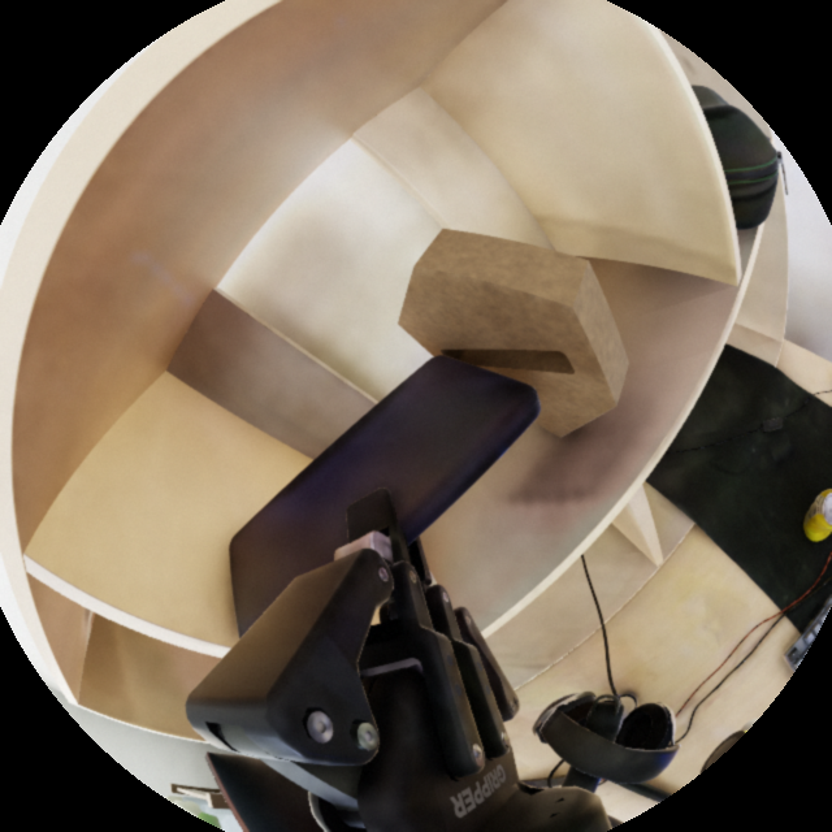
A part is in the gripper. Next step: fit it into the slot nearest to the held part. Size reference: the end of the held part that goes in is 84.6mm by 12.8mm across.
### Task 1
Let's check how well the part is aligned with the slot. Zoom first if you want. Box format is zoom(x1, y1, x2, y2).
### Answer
zoom(160, 310, 650, 800)
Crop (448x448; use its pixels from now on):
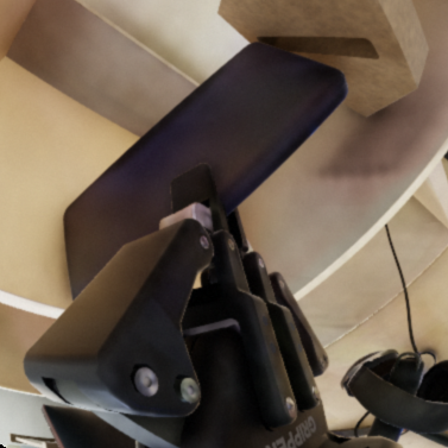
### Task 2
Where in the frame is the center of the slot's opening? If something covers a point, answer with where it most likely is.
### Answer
(308, 44)
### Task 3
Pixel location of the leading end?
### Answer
(297, 58)
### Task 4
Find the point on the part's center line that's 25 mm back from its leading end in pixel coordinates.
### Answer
(266, 86)
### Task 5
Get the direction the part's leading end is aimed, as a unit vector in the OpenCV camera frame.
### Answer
[0.73, -0.66, 0.17]
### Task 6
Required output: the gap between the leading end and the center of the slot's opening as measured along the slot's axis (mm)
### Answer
11.3
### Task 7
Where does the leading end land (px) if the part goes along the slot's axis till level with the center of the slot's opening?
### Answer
(305, 42)
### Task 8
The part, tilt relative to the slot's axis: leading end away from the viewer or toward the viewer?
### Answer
away
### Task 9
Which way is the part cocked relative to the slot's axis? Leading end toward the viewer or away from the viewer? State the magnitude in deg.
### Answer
3° away
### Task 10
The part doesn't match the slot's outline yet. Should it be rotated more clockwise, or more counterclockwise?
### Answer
It should be rotated more counterclockwise.
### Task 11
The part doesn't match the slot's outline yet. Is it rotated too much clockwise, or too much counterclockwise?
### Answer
It's rotated too much clockwise.
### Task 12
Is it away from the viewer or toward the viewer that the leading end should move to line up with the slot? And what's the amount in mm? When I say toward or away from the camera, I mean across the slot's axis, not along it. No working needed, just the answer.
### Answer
0.4 mm away
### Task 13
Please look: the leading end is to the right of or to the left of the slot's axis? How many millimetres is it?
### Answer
2.6 mm left
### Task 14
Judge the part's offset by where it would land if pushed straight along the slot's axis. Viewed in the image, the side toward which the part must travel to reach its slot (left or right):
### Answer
Right
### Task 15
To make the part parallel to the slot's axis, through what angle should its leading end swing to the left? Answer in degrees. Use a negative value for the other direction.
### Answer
18
